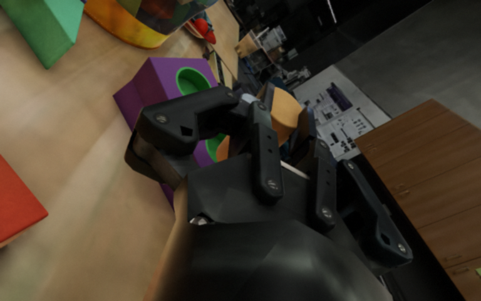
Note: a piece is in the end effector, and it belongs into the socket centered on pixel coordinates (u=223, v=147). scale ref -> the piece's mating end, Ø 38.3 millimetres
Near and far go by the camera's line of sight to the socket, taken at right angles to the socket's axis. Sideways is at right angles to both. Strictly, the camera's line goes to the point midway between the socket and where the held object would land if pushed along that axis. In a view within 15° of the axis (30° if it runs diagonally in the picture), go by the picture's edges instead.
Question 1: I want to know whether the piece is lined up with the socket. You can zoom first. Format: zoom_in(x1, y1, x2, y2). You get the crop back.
zoom_in(140, 40, 360, 260)
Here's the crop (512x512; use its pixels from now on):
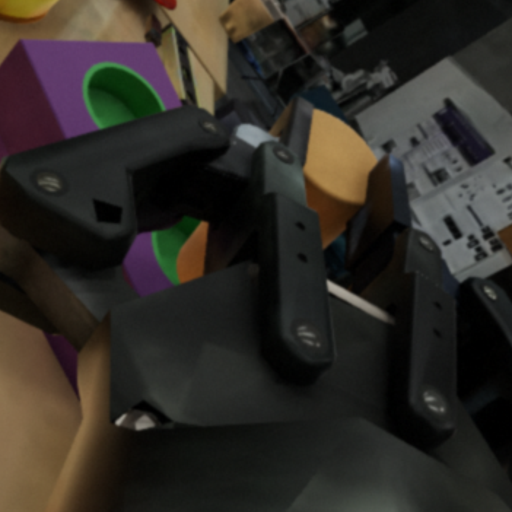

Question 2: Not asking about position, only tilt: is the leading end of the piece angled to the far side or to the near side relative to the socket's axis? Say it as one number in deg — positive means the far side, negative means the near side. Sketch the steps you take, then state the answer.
If it were straight, the piece would be seen about 47° from end-on
It's seen about 43° from end-on
Its back end leans 47 - 43 = 4° to the near side, so its leading end points to the far side
Answer: 4

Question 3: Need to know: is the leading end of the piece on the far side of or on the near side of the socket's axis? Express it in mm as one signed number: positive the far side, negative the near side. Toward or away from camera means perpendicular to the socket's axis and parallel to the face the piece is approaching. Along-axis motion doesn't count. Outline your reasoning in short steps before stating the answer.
Leading end at (219, 278), socket at (194, 249)
Gap along the axis ≈ 24.7 mm
Pushed straight in, it lands at (181, 297)
Its miss has a component of 34.8 px to the near side
Scale that way ≈ 1.67 px/mm
Offset = 34.8 / 1.67 = 20.8 mm
Answer: -20.8
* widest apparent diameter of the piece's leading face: 98 px
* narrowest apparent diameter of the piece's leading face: 71 px
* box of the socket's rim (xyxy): [156, 207, 228, 293]
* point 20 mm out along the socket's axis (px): (223, 232)
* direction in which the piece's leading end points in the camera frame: [-0.48, 0.53, 0.70]
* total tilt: 15 deg
